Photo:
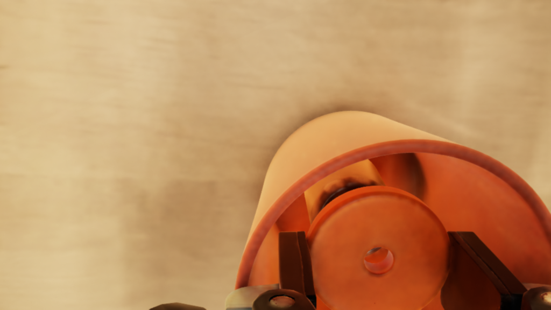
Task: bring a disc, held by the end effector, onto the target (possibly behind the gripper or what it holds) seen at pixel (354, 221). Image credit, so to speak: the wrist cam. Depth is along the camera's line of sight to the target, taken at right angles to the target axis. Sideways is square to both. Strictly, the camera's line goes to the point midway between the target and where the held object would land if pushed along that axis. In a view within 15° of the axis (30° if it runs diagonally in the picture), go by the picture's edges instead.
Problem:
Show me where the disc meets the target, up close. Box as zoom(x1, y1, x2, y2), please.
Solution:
zoom(230, 40, 500, 310)
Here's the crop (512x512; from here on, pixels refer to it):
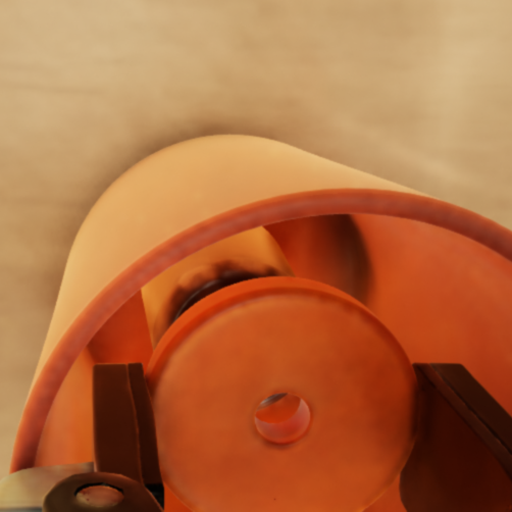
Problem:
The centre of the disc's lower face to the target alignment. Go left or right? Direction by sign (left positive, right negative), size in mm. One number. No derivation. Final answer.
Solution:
2
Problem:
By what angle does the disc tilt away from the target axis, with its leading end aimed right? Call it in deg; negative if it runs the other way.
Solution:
-1
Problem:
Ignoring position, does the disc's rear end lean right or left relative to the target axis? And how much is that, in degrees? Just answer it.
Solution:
right, 1°
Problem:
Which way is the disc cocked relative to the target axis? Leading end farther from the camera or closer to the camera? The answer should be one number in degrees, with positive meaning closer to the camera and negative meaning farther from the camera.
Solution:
-1
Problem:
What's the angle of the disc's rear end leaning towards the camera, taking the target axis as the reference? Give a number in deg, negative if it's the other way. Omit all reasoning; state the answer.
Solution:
1
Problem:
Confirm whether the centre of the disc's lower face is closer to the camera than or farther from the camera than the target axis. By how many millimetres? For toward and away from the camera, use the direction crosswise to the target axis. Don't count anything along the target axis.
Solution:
closer, 2 mm
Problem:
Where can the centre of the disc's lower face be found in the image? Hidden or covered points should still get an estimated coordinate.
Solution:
x=273, y=397
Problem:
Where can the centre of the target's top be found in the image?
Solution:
x=236, y=344
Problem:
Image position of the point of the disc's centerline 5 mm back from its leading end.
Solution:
x=280, y=411
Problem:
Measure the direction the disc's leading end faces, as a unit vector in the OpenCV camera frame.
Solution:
[-0.04, -0.25, 0.97]
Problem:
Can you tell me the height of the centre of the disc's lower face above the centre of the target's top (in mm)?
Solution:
27 mm
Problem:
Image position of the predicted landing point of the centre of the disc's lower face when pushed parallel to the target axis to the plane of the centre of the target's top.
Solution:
x=242, y=327
